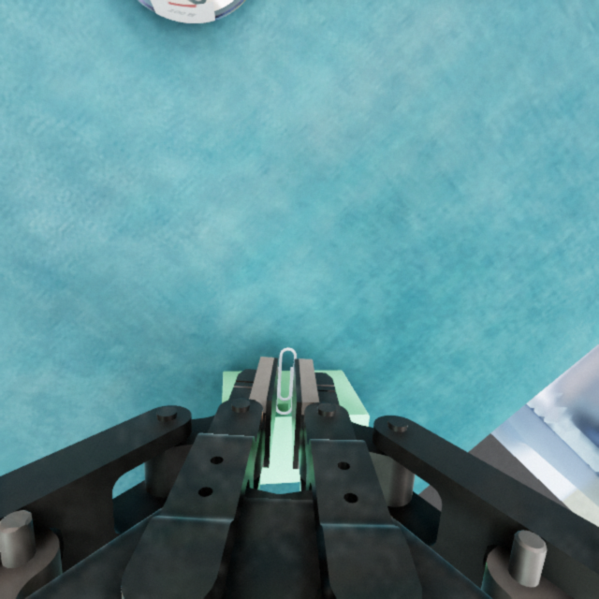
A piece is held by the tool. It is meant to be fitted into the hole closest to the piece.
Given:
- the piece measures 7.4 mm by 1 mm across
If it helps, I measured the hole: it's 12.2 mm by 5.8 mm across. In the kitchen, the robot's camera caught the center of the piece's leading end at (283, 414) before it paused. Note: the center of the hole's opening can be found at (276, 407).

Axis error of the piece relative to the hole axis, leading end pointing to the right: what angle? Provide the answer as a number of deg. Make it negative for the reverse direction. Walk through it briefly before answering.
Leading end at (283, 414)
20 mm back along its center line: (286, 367)
If it were straight, that would be at (286, 367)
The difference has a component of 0.5 px to the left
At about 2.66 px/mm, that's 0.5 / 2.66 = 0.2 mm
Its rear end leans asin(0.2 / 20) = 1° that way, so its leading end points to the right
Final answer: 1
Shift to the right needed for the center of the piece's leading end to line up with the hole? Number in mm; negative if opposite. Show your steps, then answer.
Leading end at (283, 414), hole at (276, 407)
Gap along the axis ≈ 0.6 mm
Pushed straight in, it lands at (283, 415)
Its miss has a component of 7.6 px to the right
Scale that way ≈ 2.52 px/mm
Offset = 7.6 / 2.52 = 3.0 mm
Final answer: -3.0
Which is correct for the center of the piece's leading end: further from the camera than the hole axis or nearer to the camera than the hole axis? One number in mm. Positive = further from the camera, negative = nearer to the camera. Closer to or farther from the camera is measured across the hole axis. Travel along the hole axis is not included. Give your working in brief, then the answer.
Leading end at (283, 414), hole at (276, 407)
Gap along the axis ≈ 0.6 mm
Pushed straight in, it lands at (283, 415)
Its miss has a component of 7.9 px nearer to the camera
Scale that way ≈ 1.33 px/mm
Offset = 7.9 / 1.33 = 5.9 mm
Final answer: -5.9
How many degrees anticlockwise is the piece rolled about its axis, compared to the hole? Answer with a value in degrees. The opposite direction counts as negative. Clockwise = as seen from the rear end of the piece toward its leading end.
-8
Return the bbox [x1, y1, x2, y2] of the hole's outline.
[260, 403, 292, 411]
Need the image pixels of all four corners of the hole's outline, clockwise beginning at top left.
(260, 404), (290, 403), (292, 411), (261, 411)
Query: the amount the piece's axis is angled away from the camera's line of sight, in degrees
59
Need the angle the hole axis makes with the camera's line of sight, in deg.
60
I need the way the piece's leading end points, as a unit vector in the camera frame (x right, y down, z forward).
[-0.06, 0.96, 0.27]
